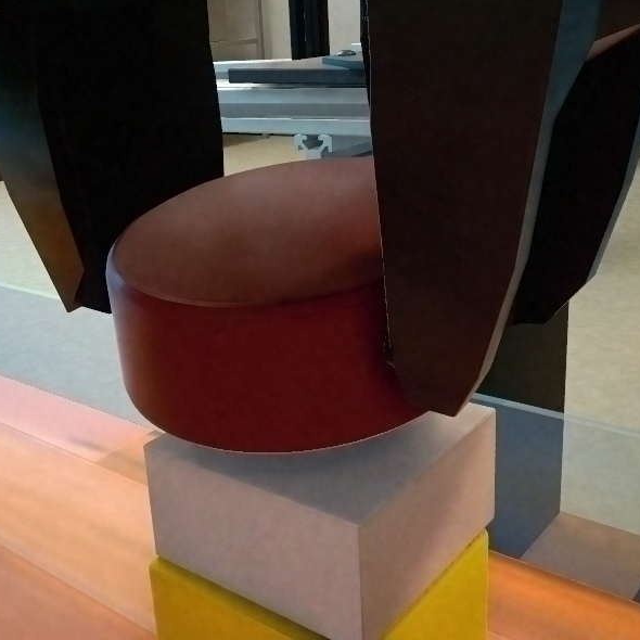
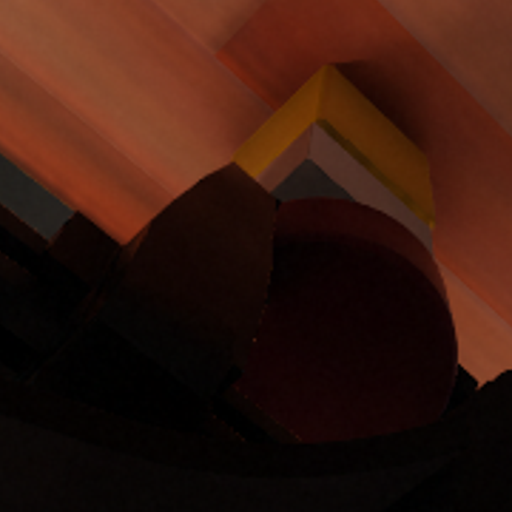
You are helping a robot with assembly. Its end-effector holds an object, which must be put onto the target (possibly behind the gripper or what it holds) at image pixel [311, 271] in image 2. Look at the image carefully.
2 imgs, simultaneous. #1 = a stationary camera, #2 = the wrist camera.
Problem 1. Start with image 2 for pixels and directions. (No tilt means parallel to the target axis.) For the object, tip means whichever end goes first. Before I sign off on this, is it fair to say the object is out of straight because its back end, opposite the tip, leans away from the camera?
No

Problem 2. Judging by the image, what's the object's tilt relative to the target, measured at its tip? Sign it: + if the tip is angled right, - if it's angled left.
-5°

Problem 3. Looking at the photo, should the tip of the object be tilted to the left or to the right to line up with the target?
To the right.

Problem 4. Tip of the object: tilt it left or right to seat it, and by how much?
Right by 5°

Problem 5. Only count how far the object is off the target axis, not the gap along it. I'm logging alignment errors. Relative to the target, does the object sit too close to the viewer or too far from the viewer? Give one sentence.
It sits too far from the viewer.

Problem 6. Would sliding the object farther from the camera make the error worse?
Yes

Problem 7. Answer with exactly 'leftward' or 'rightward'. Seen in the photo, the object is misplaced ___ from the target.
rightward

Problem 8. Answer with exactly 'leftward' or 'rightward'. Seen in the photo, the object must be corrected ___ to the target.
leftward

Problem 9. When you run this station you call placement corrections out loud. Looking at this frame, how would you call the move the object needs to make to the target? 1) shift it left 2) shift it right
1
